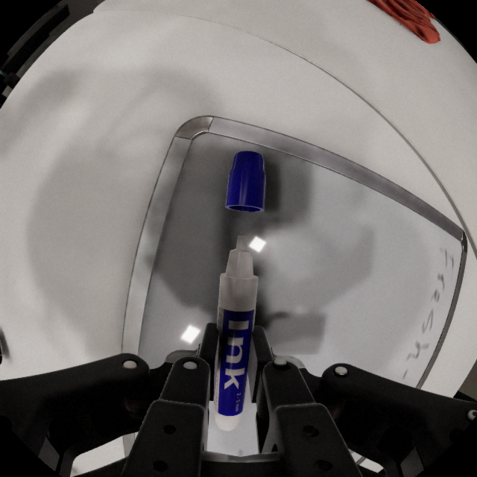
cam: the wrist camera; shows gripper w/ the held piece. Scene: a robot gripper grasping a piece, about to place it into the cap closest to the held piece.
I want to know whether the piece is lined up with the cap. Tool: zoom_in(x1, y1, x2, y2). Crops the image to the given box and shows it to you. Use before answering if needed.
zoom_in(150, 170, 320, 340)
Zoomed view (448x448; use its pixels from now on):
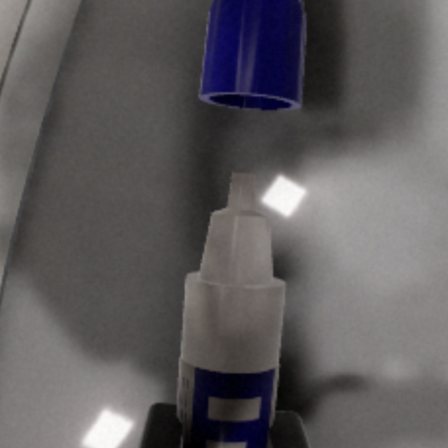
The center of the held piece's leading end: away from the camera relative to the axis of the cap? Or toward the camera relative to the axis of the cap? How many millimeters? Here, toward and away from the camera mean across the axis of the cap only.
Unclear from this view: somewhere between 6.0 mm toward and 4.0 mm away. I'd look again from closer, or from another side.
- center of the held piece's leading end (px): [243, 173]
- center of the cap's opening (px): [250, 102]
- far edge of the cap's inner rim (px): [249, 108]
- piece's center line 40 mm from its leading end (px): [226, 394]
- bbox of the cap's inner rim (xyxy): [208, 94, 291, 109]
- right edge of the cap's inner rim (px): [291, 105]
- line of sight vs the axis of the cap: 81°
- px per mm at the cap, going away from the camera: 0.9
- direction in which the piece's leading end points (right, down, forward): [0.08, -1.00, 0.03]
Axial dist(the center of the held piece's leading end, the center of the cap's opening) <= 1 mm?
no
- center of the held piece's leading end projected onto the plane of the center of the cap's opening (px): [250, 100]
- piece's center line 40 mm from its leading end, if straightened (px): [224, 392]
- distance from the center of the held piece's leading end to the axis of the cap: 2.3 mm
